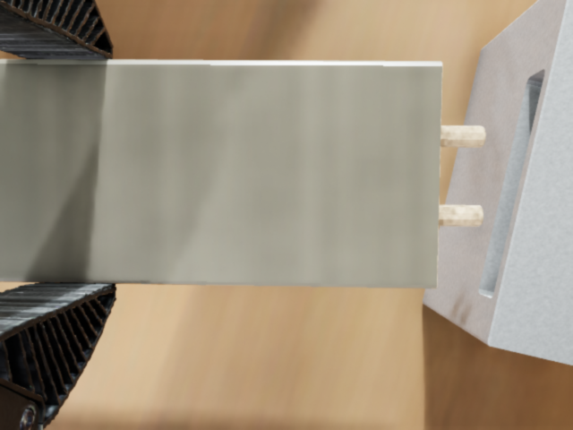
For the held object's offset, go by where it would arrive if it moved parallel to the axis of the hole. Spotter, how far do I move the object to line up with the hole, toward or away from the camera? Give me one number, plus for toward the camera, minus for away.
-3.2 mm

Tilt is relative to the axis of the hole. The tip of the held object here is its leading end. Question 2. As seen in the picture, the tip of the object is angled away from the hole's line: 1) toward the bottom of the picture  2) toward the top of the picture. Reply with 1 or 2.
2

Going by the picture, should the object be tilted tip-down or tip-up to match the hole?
tip-down
